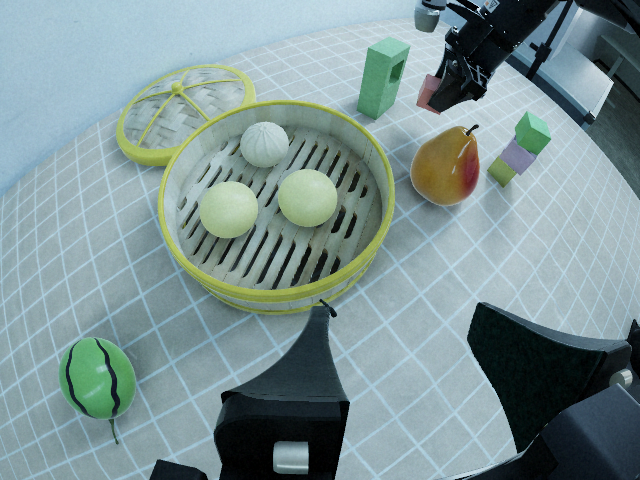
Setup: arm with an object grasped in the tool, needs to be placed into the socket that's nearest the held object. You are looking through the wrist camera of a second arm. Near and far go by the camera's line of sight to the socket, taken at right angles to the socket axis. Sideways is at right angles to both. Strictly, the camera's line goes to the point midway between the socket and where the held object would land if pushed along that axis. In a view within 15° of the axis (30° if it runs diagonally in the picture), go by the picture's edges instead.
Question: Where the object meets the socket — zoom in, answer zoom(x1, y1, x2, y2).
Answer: zoom(350, 40, 450, 140)
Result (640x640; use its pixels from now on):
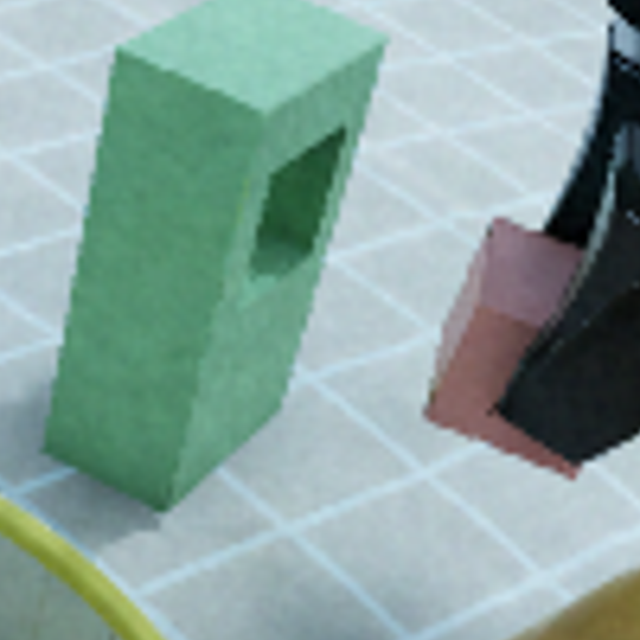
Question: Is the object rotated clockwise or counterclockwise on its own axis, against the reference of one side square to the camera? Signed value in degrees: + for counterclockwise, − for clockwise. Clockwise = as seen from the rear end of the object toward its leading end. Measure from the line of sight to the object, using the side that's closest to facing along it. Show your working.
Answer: Across its leading end, its midline runs from (430, 372) to (485, 255)
Square to the camera, that would run from (429, 389) to (485, 240)
So it's rolled about 36° counterclockwise
Final answer: 36
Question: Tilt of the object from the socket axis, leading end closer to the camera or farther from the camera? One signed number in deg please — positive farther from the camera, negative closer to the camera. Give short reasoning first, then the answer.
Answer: If it were straight, the object would be seen about 78° from end-on
It's seen about 96° from end-on
Its rear end leans 96 - 78 = 18° farther from the camera, so its leading end points closer to the camera
Final answer: -18
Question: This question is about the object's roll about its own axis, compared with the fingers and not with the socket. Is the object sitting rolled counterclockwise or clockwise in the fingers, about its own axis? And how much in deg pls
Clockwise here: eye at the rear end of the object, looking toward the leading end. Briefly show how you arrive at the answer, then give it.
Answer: Across its leading end, its midline runs from (430, 372) to (485, 255)
Square in the fingers, that would run from (430, 374) to (486, 253)
So it's rolled about 3° counterclockwise
Final answer: Counterclockwise, 3°
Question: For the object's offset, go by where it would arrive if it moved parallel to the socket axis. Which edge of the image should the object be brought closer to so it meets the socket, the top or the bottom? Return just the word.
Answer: top
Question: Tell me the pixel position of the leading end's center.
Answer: (457, 315)
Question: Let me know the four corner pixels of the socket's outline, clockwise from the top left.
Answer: (271, 173), (349, 120), (311, 255), (235, 315)
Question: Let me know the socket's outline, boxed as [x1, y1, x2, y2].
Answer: [235, 120, 349, 315]
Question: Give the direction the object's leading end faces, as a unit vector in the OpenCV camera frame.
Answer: [-0.94, -0.34, 0.04]
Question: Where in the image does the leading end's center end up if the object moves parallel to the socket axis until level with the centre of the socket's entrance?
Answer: (298, 233)
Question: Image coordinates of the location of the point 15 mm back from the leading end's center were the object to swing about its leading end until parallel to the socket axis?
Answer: (521, 350)
